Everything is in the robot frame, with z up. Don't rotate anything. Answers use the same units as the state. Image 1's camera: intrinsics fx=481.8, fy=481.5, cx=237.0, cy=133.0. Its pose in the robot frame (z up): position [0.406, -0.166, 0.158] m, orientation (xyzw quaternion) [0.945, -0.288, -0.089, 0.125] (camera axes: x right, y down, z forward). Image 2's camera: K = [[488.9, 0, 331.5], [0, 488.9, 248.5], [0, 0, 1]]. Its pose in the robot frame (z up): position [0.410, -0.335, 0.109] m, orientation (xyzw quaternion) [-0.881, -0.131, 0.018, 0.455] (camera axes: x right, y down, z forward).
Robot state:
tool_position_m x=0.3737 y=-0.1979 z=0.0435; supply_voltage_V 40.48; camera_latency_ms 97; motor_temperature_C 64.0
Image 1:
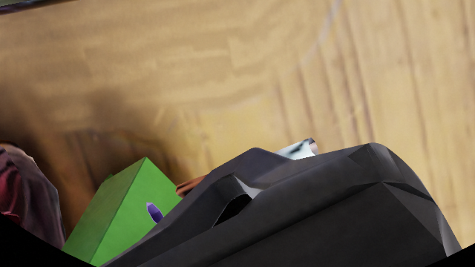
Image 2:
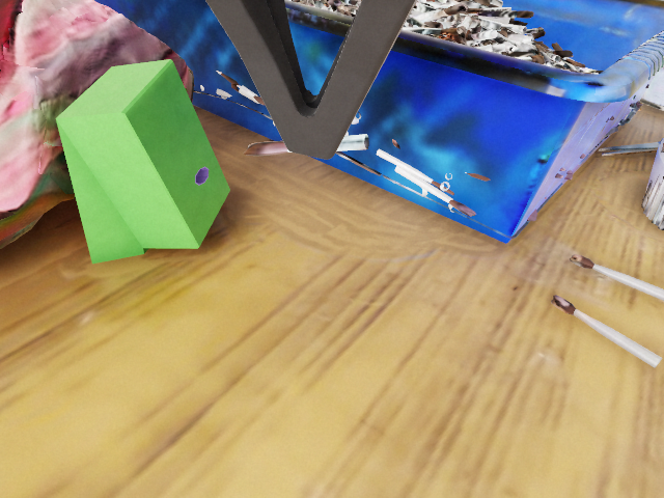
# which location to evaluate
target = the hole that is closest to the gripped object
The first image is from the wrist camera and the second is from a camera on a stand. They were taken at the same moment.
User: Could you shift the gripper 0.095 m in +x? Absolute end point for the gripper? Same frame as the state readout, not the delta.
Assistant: x=0.4687 y=-0.1979 z=0.0435
